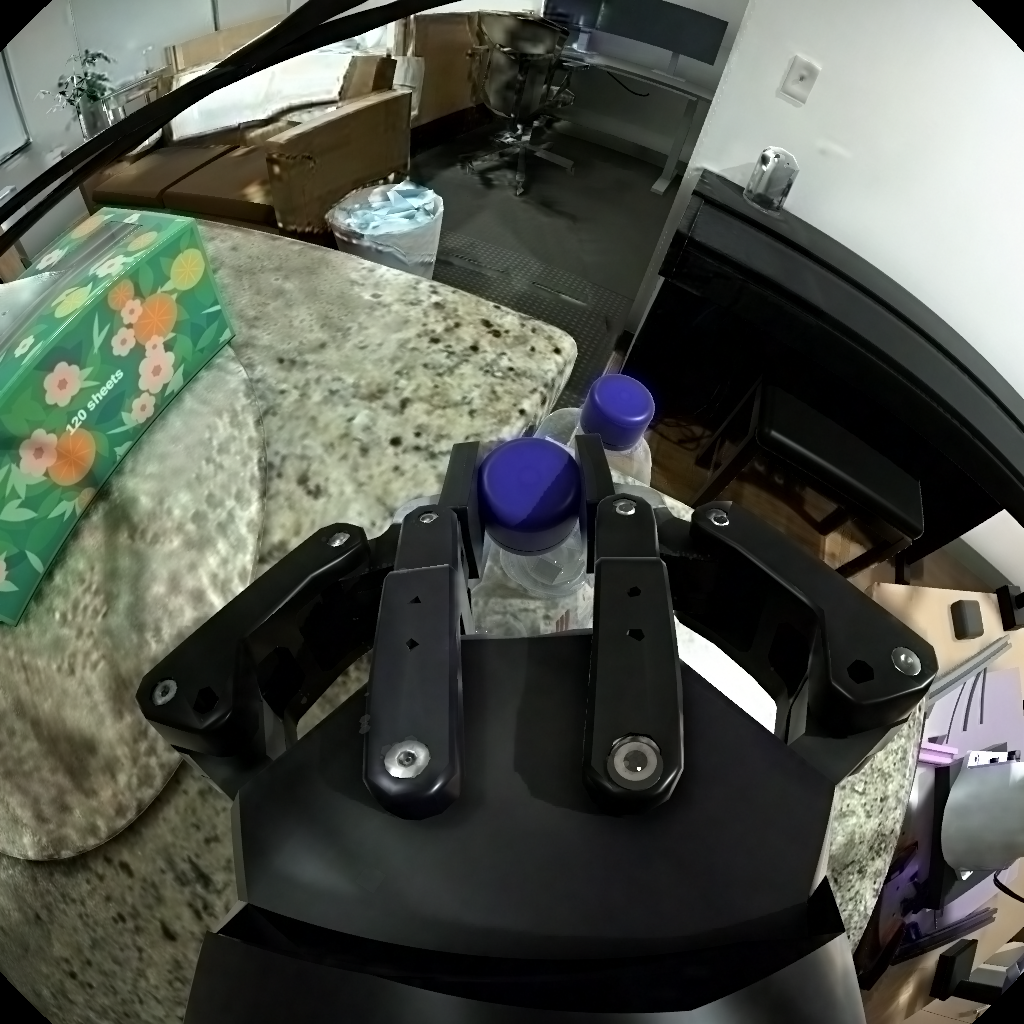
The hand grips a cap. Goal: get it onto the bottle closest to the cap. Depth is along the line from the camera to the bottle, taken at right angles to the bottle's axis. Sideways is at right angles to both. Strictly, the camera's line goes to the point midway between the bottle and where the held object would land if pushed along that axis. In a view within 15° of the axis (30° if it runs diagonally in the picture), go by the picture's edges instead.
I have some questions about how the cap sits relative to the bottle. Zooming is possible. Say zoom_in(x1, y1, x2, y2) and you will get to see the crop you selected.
zoom_in(390, 400, 680, 690)
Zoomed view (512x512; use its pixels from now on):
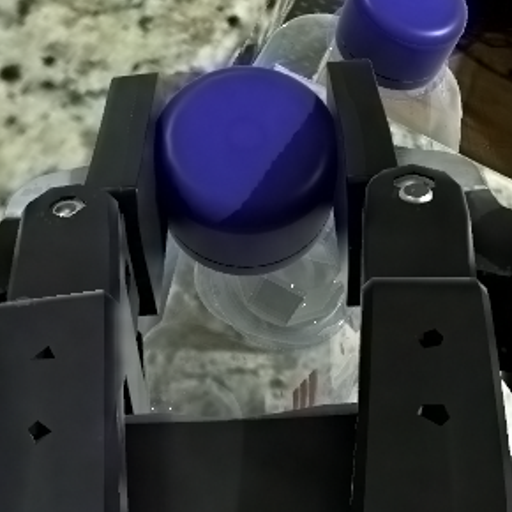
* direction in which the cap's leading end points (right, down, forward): [0.04, 0.45, 0.89]
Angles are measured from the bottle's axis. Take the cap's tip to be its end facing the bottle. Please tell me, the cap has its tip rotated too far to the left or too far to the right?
Too far to the right.
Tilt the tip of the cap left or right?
Left
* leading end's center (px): (246, 196)
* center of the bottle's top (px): (306, 240)
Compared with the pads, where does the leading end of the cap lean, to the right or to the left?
left
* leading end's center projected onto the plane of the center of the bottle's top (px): (231, 238)
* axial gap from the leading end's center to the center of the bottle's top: 17.7 mm
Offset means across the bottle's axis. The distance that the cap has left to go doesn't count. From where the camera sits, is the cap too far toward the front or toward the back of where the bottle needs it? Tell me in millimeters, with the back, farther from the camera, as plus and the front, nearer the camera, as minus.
-6.4 mm
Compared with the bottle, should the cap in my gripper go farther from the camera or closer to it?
It should go farther from the camera.
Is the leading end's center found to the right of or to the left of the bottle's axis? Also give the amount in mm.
left, 13.2 mm
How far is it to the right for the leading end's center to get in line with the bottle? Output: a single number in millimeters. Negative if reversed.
13.2
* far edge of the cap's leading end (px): (278, 129)
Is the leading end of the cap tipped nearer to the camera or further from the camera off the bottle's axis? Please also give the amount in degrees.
further, 4.3°
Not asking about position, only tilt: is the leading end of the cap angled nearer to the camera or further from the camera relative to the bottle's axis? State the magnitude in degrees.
further, 4.3°
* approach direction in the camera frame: [-0.13, 0.45, 0.89]
